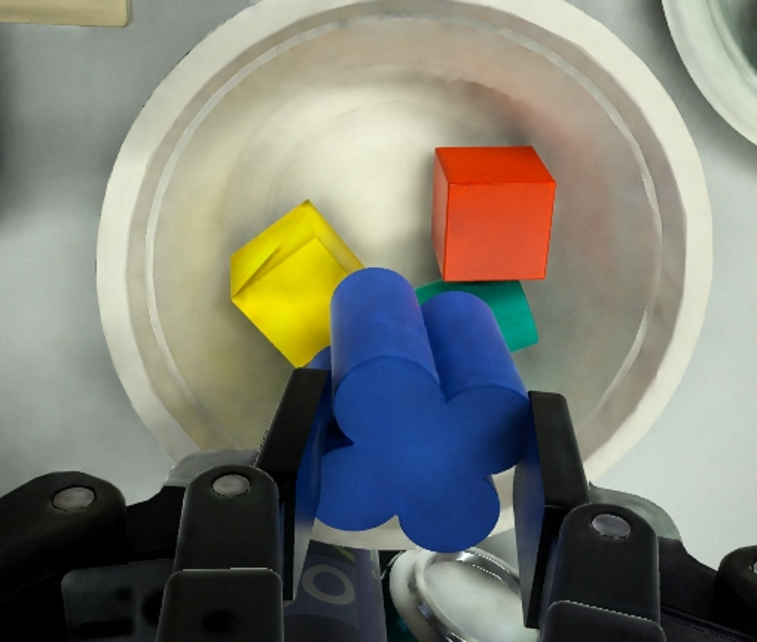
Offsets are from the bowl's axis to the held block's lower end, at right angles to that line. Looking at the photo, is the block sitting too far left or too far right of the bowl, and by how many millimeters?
Too far left, 5.7 mm
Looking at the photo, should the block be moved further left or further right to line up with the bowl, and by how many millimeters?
Further right, 5.7 mm
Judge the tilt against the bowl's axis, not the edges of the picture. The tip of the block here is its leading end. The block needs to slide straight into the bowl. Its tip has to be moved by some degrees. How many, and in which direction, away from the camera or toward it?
2 degrees, away from the camera.
